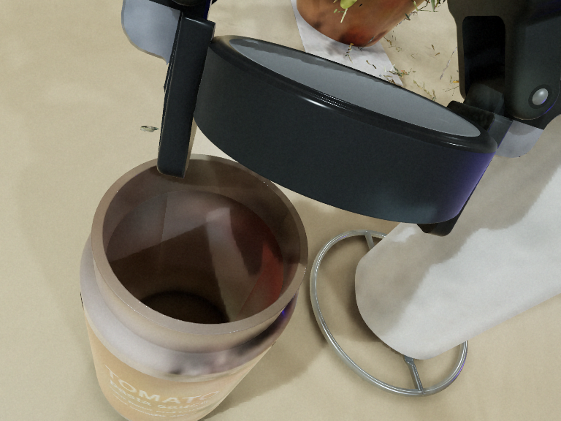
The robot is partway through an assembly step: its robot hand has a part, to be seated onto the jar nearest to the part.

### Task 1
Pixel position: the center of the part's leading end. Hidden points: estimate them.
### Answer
[328, 146]
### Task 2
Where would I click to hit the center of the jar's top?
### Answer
[210, 229]
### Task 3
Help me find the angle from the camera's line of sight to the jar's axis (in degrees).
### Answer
36 degrees
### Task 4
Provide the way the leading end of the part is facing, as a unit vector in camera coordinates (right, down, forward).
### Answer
[-0.30, 0.83, 0.47]
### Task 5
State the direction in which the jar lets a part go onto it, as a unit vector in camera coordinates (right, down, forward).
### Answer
[-0.31, 0.60, 0.74]
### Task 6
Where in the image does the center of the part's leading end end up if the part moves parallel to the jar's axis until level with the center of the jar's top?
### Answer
[287, 220]
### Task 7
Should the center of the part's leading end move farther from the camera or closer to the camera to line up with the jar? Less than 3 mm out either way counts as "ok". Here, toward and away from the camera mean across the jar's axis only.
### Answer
closer
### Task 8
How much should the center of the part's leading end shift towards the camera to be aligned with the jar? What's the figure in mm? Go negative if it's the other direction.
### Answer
16.3
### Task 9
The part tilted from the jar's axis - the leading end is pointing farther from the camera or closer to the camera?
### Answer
closer
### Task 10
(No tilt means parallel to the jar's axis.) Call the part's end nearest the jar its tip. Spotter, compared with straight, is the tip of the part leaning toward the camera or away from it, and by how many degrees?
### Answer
Toward the camera, 20°
